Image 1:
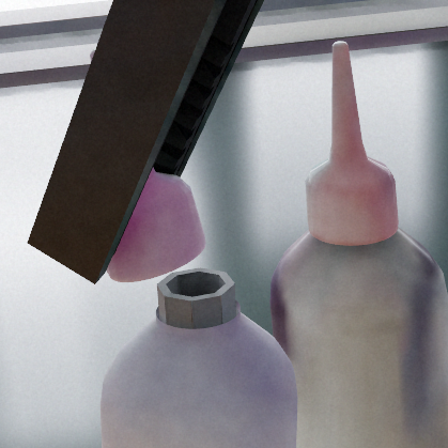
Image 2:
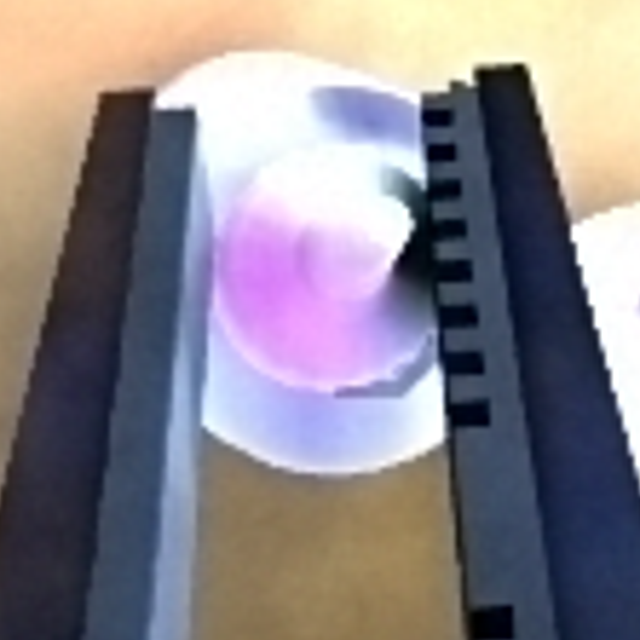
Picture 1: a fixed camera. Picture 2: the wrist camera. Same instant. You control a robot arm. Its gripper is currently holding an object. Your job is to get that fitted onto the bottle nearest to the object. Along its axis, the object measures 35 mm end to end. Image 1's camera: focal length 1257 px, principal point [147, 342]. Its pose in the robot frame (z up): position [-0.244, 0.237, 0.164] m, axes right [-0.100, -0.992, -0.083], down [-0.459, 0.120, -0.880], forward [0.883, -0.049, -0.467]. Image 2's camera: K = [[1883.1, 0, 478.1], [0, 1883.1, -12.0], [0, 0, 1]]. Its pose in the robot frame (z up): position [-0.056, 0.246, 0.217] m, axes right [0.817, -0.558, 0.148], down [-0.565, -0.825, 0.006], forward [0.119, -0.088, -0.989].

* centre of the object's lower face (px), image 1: [157, 262]
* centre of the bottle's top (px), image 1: [195, 283]
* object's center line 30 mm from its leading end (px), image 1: [104, 81]
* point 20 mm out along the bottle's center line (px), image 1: [186, 167]
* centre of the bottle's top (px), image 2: [372, 319]
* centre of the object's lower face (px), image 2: [322, 274]
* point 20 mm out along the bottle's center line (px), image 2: [400, 374]
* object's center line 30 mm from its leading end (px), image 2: [368, 230]
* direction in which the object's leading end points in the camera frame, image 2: [-0.17, 0.23, 0.96]
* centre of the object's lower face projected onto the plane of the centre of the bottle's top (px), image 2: [317, 264]
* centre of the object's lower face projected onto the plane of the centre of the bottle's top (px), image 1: [160, 290]
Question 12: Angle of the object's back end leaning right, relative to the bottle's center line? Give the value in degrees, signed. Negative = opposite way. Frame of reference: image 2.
+1
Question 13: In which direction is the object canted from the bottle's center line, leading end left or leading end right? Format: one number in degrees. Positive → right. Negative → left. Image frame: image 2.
-1
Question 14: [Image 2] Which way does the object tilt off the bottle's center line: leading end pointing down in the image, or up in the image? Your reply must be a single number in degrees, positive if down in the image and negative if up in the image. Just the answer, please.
+14
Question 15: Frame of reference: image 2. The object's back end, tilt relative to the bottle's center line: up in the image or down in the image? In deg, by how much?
up, 14°
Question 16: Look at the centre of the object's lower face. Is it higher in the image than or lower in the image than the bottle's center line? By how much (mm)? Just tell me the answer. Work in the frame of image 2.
higher, 4.3 mm
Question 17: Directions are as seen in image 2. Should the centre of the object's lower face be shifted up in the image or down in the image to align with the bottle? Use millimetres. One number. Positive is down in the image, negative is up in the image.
+4.3
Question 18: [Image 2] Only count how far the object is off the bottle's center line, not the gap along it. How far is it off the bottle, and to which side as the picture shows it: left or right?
4.1 mm to the left
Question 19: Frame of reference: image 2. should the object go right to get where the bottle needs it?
yes
